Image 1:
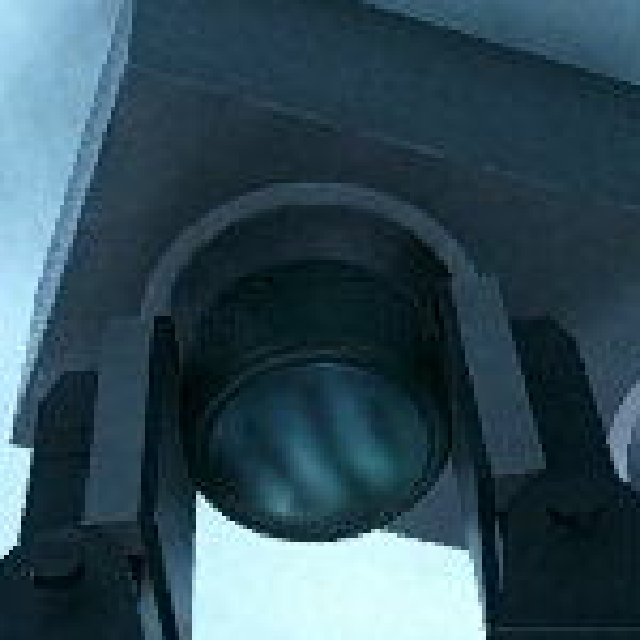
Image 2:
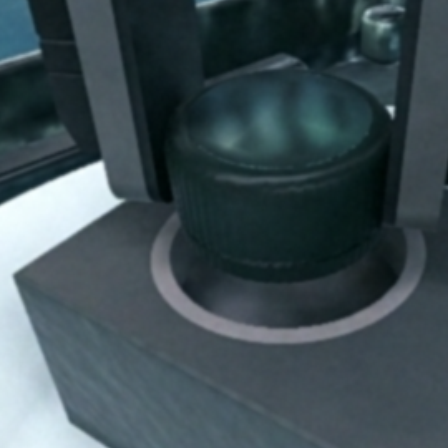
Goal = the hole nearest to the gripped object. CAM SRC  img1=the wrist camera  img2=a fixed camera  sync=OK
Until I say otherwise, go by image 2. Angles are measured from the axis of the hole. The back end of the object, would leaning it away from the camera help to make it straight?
Yes

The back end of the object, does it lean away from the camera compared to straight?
No

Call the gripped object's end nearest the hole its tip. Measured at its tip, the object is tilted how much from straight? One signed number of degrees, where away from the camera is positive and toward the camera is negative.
+3°
